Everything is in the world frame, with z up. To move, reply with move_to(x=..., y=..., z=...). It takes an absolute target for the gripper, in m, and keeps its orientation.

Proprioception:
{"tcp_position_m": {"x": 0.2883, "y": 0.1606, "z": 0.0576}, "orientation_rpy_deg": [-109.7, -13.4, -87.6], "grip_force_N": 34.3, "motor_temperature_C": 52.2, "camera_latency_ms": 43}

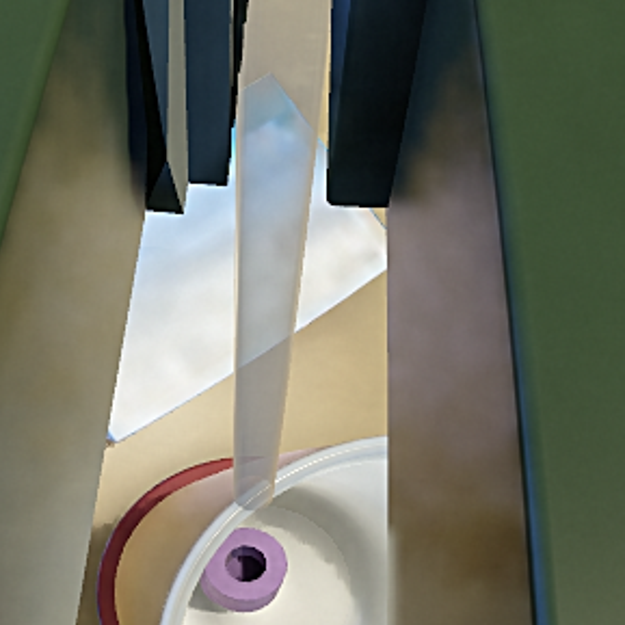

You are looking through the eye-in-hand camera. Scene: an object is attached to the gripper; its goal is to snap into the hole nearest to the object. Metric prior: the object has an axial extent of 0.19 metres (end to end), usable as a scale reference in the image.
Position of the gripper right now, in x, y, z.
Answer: {"x": 0.2883, "y": 0.1606, "z": 0.0576}
